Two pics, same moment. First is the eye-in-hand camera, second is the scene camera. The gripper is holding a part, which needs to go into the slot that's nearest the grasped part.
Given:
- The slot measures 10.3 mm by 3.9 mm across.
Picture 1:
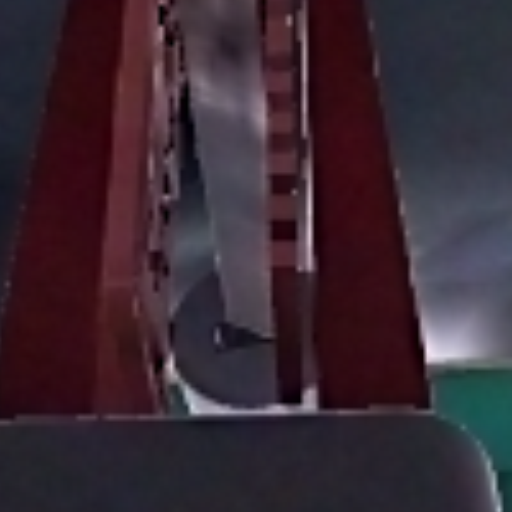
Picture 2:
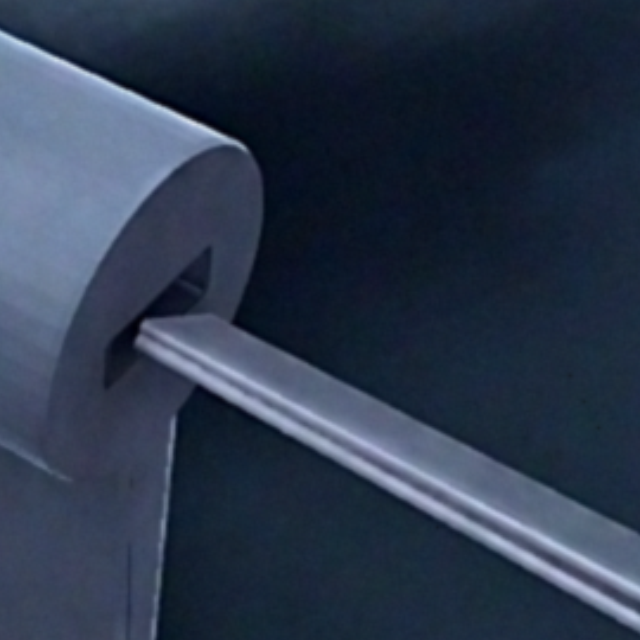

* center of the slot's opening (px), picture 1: (254, 331)
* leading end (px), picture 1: (257, 326)
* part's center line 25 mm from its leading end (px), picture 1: (248, 227)
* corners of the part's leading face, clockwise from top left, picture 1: (232, 309), (289, 331), (283, 343), (226, 321)
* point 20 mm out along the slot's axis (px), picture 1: (235, 250)
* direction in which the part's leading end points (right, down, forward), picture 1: [-0.03, 0.51, 0.86]
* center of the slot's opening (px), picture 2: (158, 317)
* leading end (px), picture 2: (173, 330)
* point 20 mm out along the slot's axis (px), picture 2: (432, 458)
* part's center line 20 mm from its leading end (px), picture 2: (439, 474)
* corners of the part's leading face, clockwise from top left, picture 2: (142, 318), (213, 313), (202, 341), (131, 348)
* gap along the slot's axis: 1.5 mm
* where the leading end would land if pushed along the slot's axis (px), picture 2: (153, 320)
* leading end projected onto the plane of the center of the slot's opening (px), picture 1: (259, 331)
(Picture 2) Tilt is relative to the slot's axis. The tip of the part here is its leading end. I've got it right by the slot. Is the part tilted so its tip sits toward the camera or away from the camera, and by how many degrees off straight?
Tip away from the camera, 5°
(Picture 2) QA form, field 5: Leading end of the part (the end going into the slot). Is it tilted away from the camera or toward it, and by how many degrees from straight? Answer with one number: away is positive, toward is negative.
5°
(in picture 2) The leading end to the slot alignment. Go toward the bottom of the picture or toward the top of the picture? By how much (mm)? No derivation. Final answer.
0.3 mm up
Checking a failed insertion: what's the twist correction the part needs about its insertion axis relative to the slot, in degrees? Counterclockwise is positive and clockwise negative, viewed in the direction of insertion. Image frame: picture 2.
34°
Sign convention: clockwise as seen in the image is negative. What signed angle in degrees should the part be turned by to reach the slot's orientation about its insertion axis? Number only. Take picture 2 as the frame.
34
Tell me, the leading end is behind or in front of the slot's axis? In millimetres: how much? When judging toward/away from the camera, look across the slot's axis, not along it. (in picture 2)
0.5 mm in front
